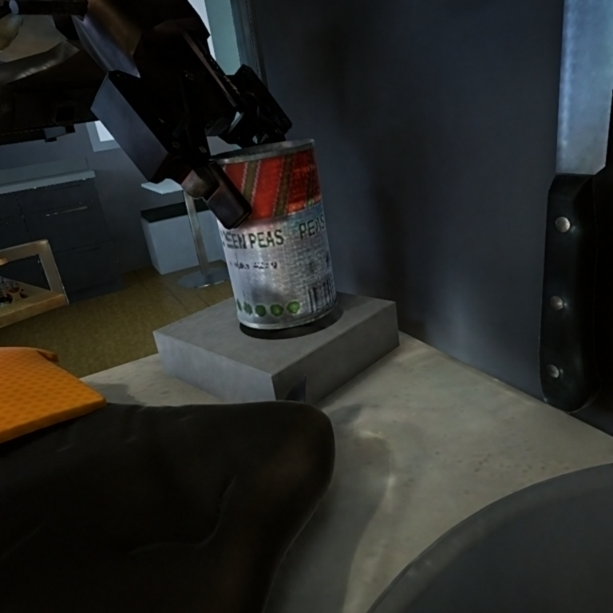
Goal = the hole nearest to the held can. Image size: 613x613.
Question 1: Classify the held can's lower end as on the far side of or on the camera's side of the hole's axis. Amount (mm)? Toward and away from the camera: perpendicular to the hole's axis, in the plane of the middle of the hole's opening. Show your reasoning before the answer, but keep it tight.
Bottom at (287, 306), hole at (291, 316)
Gap along the axis ≈ 3.1 mm
Pushed straight in, it lands at (288, 310)
Its miss has a component of 6.2 px away from the camera
Scale that way ≈ 0.5 px/mm
Offset = 6.2 / 0.5 = 12.4 mm
=> Far side, 12.4 mm

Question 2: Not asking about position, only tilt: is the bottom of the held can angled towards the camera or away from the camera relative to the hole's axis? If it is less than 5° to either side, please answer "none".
none
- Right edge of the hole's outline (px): (343, 307)
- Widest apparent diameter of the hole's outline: 106 px
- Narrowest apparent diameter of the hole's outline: 39 px
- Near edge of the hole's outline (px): (295, 337)
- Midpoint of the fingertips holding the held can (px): (280, 215)
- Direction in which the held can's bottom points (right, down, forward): [0.16, 0.91, 0.38]
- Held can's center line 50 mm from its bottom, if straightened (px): (276, 241)
